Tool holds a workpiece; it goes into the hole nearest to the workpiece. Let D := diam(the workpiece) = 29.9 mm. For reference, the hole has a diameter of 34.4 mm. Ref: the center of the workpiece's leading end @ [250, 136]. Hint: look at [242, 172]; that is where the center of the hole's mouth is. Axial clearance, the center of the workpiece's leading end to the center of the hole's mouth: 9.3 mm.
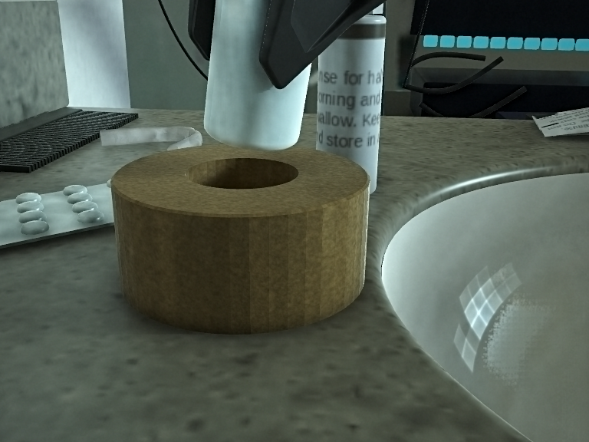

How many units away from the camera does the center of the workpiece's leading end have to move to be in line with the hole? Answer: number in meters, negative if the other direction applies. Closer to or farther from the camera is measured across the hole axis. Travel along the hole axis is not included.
-0.009
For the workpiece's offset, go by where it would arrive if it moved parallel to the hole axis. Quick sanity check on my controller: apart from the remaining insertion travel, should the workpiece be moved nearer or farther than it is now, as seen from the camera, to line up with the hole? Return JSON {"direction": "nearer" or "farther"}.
{"direction": "nearer"}
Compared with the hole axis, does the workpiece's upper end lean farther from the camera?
no
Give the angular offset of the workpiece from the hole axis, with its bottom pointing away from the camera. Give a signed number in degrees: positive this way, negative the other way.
6
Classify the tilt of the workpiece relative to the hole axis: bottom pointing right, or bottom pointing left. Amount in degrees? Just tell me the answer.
8° left
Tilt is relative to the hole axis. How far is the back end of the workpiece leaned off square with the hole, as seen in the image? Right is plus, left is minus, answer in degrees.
8°
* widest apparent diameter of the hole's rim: 113 px
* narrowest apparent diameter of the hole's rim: 31 px
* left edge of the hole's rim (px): [185, 172]
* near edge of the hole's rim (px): [242, 189]
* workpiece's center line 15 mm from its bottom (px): [257, 89]
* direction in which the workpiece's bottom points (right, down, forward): [-0.16, 0.89, 0.42]
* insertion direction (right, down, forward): [-0.01, 0.94, 0.35]
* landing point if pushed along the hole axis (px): [251, 164]
